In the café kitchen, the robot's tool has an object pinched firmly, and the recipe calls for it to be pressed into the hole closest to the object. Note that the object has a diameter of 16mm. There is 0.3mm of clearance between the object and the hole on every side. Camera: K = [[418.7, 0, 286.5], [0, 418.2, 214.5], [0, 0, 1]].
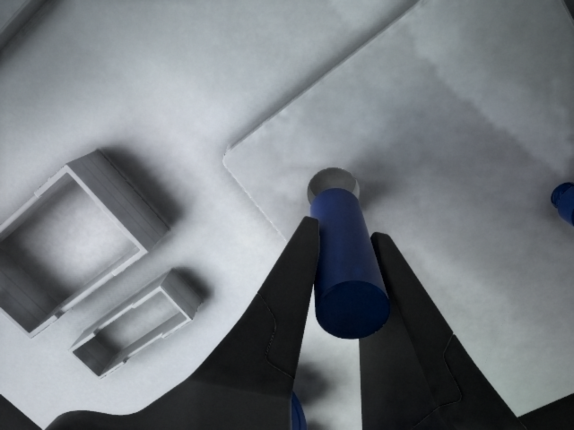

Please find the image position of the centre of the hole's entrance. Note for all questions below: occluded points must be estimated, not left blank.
[333, 192]
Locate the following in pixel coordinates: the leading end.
[335, 210]
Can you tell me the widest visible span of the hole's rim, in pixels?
51 px
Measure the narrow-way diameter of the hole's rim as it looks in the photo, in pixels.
48 px
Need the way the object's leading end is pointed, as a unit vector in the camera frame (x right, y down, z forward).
[0.03, -0.45, 0.89]
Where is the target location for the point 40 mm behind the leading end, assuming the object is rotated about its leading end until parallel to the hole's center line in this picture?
[339, 272]
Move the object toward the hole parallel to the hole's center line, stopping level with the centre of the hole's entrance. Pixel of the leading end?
[334, 204]
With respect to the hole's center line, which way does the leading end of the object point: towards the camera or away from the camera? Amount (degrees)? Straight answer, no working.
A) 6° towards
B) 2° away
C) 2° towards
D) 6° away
A
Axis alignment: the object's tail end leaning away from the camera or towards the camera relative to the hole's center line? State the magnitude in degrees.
away, 6°
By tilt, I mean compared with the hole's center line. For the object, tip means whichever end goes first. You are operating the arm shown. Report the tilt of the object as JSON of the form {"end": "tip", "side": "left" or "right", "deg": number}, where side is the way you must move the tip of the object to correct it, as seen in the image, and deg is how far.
{"end": "tip", "side": "right", "deg": 3}
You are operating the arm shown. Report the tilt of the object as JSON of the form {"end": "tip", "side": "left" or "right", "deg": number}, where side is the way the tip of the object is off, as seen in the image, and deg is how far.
{"end": "tip", "side": "left", "deg": 3}
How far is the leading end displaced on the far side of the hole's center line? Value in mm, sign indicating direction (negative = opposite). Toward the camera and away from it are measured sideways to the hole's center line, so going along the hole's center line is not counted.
+4
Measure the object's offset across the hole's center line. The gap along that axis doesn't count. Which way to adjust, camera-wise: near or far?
Near.
